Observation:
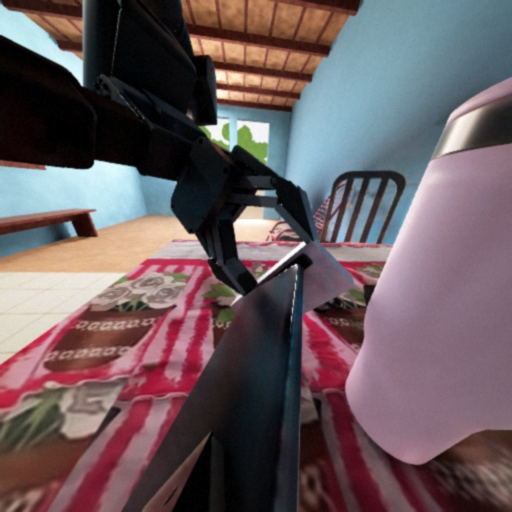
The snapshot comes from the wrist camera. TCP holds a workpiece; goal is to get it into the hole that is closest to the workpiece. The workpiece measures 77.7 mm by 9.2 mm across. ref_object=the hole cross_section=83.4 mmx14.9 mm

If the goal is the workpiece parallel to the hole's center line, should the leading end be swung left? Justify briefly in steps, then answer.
Leading end at [273, 281]
50 mm back along its center line: [261, 312]
If it were straight, that would be at [257, 311]
The difference has a component of 4.0 px right
At about 1.22 px/mm, that's 4.0 / 1.22 = 3.3 mm
Its back end leans asin(3.3 / 50) = 4° that way, so its leading end points left
Answer: No
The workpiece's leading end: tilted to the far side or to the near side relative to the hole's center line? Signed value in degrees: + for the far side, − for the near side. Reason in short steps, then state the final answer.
If it were straight, the workpiece would be seen about 35° from end-on
It's seen about 33° from end-on
Its back end leans 35 - 33 = 2° to the near side, so its leading end points to the far side
Answer: +2
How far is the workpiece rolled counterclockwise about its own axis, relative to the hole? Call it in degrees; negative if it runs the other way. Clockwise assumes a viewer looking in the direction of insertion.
-7
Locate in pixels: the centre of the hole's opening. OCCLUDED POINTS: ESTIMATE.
[278, 281]
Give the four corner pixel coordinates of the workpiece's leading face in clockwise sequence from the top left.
[249, 292], [296, 263], [301, 269], [253, 297]
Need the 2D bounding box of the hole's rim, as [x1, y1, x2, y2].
[251, 254, 311, 302]
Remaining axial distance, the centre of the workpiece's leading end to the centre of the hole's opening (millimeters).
5.2 mm
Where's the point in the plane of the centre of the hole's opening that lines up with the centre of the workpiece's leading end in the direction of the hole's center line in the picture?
[274, 279]
